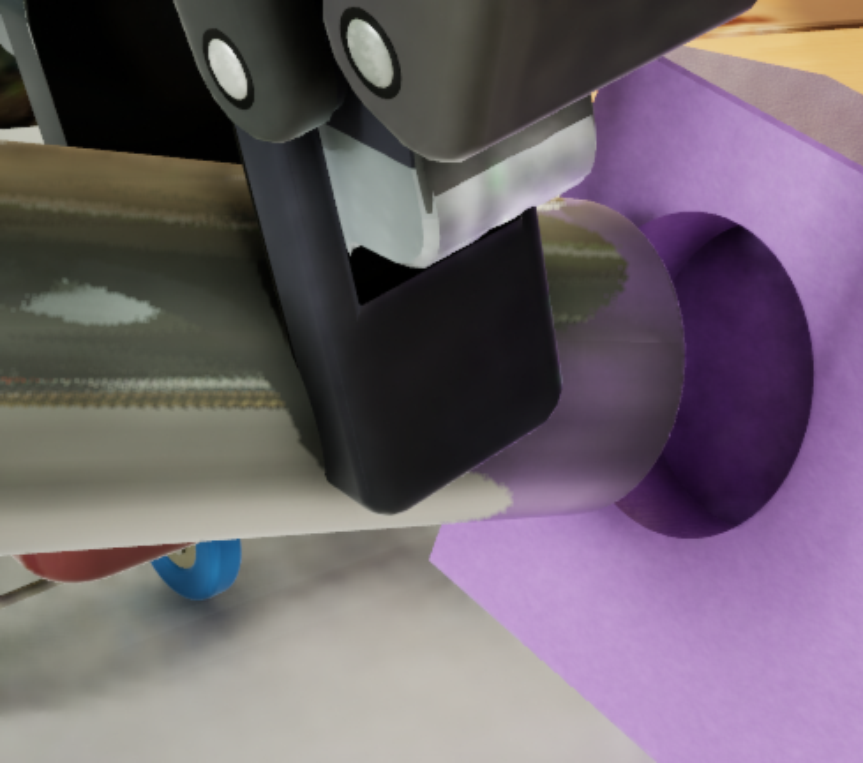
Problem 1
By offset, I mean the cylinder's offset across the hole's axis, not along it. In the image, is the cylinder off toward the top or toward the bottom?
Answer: Top

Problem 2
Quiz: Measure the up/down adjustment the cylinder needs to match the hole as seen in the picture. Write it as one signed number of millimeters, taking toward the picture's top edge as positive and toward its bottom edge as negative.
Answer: -1.7 mm

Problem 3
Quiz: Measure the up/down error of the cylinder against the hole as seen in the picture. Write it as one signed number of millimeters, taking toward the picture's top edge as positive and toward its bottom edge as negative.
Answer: +1.7 mm

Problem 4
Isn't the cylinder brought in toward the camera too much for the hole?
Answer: No

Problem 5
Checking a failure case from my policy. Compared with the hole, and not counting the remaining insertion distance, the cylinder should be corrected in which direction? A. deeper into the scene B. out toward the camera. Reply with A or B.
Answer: B
